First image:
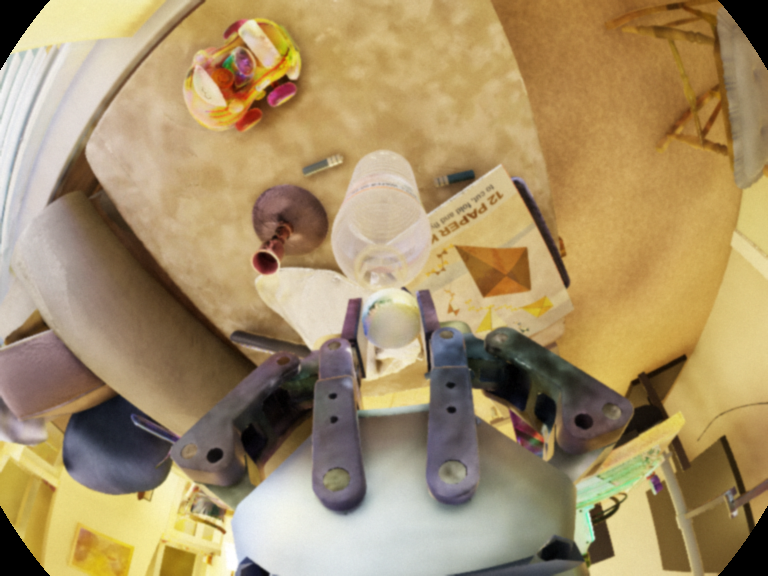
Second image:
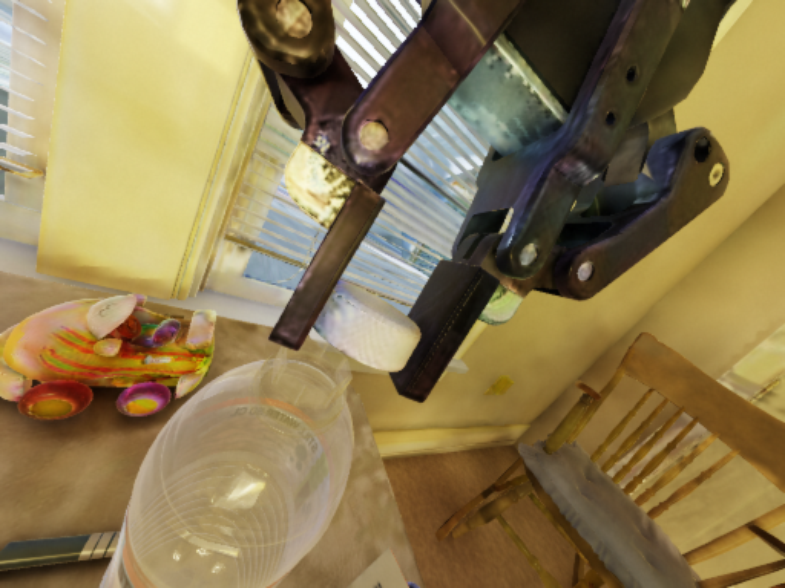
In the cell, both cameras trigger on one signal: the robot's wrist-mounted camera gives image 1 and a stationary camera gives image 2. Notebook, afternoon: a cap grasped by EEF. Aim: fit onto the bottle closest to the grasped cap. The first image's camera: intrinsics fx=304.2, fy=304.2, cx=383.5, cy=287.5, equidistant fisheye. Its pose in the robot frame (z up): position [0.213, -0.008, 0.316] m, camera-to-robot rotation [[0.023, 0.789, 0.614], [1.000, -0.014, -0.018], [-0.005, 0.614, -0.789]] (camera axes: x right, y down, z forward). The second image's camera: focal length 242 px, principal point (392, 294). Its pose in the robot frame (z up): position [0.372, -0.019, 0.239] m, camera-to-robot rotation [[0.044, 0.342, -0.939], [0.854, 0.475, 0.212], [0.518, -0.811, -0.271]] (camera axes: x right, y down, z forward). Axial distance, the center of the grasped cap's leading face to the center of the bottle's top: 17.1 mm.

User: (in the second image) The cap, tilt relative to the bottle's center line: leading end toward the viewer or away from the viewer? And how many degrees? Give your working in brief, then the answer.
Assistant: If it were straight, the cap would be seen about 61° from end-on
It's seen about 73° from end-on
Its back end leans 73 - 61 = 12° away from the viewer, so its leading end points toward the viewer
Answer: toward, 12°

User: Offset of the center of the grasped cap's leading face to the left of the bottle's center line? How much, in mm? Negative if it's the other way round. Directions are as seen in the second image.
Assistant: -6.1

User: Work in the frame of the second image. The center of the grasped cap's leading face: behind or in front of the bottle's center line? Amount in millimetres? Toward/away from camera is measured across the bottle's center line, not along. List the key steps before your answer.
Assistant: The second image: leading end at (357, 337), bottle at (318, 361)
The first image: leading end at (391, 314), bottle at (380, 282)
Let g be the gap along the axis, d the offset away from the second image's camera, and s the offset to the right in the second image
s ≈ 6.1 mm
In the second image it looks 9.9 mm out along the axis: 0.8 g + 0.61 d - 0.03 s = 9.9
In the first image it looks 15.4 mm out along the axis: 0.6 g - 0.8 d + 0.08 s = 15.4
Solving: g = 17.1 mm, d = -5.8 mm
Answer: in front, 5.8 mm
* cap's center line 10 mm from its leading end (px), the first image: (391, 325)
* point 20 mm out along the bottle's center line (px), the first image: (380, 308)
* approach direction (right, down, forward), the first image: [0.01, -0.61, 0.79]
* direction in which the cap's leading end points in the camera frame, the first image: [0.00, -0.45, 0.89]
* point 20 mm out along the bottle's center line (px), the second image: (348, 310)
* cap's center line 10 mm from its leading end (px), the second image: (376, 306)
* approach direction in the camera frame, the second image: [-0.52, 0.81, 0.27]
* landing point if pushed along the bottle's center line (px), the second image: (329, 382)
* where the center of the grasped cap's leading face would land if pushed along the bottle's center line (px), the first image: (390, 292)

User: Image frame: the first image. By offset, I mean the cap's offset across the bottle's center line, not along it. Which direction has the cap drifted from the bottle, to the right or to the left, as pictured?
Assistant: It has drifted to the right.

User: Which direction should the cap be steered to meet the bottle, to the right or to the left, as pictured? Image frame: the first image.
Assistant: It should be steered to the left.
